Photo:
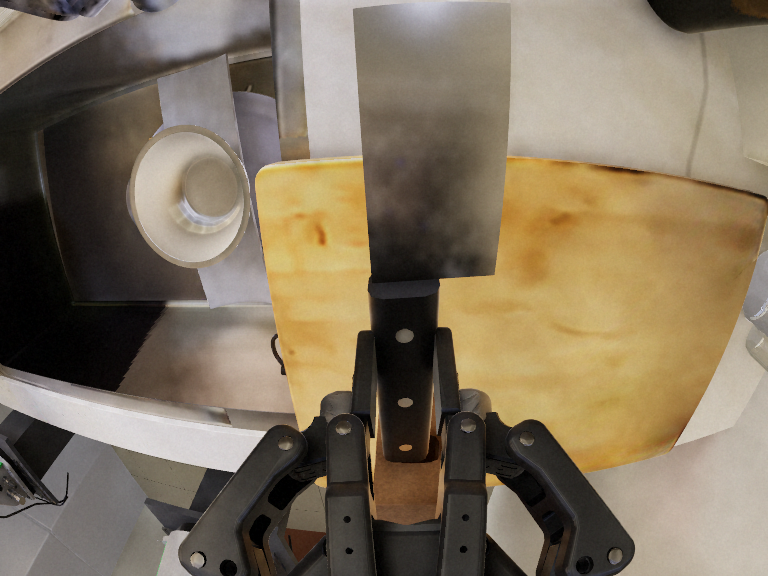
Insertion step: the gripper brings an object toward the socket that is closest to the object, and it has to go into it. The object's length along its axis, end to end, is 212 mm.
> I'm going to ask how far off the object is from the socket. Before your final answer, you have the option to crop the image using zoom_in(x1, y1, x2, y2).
zoom_in(280, 270, 530, 520)
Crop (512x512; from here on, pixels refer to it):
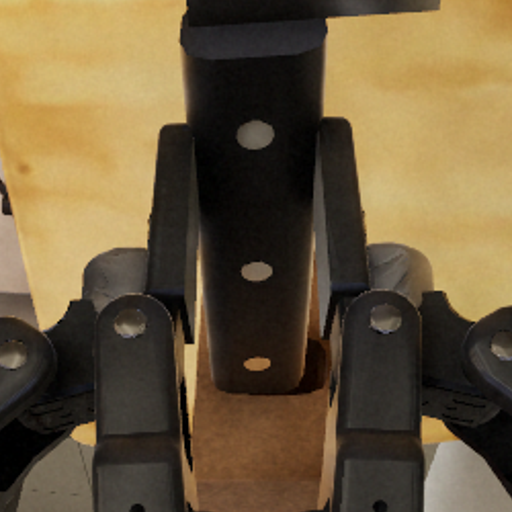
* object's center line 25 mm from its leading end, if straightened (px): (255, 306)
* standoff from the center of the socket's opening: 1.5 mm
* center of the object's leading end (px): (257, 364)
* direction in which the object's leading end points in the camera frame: [0.06, 0.83, 0.56]
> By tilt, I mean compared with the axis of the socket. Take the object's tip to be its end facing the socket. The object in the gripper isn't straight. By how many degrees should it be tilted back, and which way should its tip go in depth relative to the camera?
8.8°, tip toward the camera
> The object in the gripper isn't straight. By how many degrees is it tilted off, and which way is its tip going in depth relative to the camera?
8.8°, tip away from the camera
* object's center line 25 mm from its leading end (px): (255, 317)
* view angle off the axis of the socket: 39.1°
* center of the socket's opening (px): (278, 365)
